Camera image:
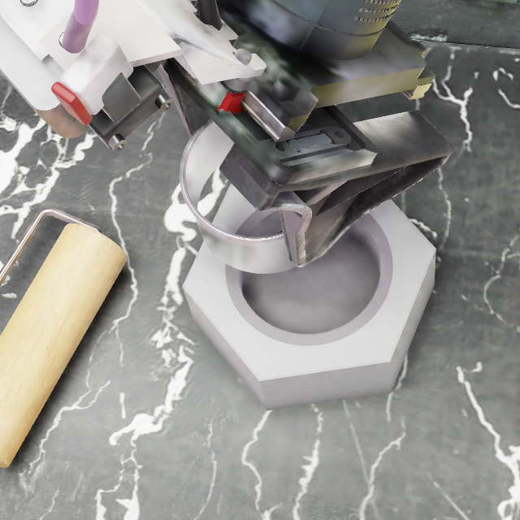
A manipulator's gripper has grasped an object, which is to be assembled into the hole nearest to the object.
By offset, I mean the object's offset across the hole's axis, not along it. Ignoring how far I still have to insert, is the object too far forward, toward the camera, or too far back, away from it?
It's too far back.
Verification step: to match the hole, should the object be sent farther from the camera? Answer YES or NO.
NO
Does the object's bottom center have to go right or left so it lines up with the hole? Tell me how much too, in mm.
Right, 13.0 mm
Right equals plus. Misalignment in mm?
-13.0 mm
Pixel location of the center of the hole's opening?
(308, 267)
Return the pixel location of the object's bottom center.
(266, 208)
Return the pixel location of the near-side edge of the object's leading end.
(277, 272)
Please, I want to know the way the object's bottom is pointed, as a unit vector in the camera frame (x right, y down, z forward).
[0.09, 0.40, 0.91]
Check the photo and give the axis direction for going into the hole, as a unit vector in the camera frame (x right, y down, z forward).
[0.09, 0.40, 0.91]
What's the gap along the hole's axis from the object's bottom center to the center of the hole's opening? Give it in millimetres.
26.5 mm
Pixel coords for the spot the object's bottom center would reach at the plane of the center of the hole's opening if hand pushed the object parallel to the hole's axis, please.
(271, 236)
